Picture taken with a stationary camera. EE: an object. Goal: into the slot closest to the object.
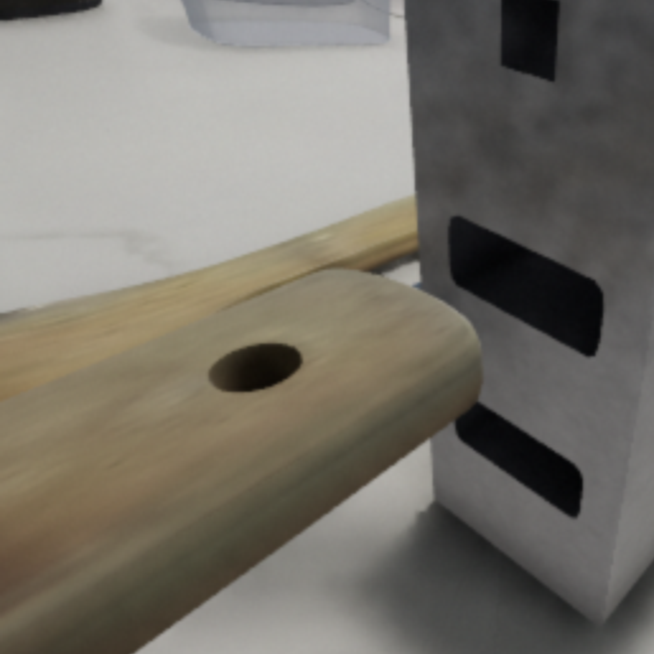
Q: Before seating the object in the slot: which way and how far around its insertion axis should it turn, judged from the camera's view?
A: clockwise 2°

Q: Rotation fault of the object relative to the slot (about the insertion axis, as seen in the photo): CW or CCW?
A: CCW

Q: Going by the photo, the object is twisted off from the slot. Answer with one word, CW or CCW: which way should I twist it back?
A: CW

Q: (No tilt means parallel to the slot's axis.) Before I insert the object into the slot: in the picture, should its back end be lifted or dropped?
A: Lifted

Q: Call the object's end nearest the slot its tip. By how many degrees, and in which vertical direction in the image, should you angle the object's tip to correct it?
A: 3° down

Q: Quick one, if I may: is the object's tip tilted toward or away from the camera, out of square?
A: Away

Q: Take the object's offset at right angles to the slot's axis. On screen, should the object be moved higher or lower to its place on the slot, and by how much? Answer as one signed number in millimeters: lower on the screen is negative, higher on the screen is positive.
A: -1.6 mm
